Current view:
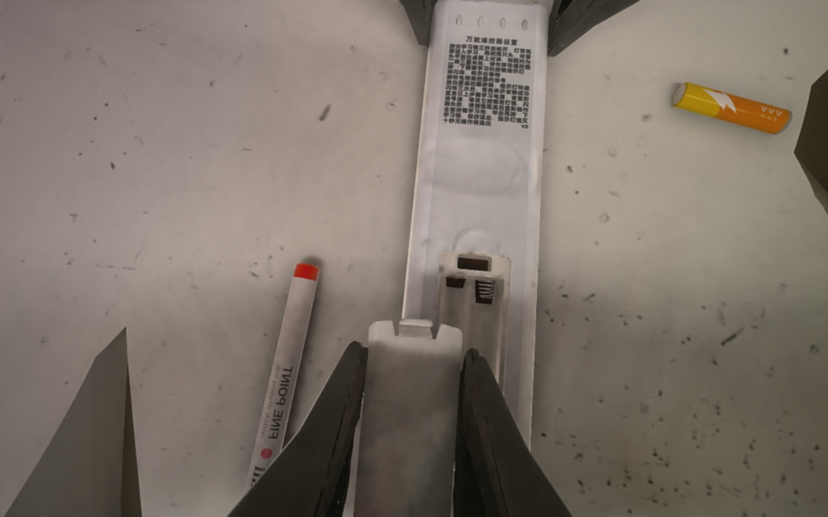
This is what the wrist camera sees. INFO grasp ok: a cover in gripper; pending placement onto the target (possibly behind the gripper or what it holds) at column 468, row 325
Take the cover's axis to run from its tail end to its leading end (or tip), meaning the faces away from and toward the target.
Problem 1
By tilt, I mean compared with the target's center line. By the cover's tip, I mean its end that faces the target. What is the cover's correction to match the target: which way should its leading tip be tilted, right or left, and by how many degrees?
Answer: Right, 4 degrees
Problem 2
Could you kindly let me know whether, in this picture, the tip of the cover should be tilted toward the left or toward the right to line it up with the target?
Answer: The tip should be tilted toward the right.
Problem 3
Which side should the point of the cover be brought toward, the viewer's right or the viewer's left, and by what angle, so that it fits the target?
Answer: The viewer's right, 4°
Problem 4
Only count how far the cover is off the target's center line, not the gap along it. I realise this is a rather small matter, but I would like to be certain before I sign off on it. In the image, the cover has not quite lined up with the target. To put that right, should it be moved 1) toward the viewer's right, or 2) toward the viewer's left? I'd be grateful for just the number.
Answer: 1
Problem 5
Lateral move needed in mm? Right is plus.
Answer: 19 mm
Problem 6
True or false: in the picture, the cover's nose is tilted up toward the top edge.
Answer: True
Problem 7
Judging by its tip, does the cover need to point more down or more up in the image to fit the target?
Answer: down
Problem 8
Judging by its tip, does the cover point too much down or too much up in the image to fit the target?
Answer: up
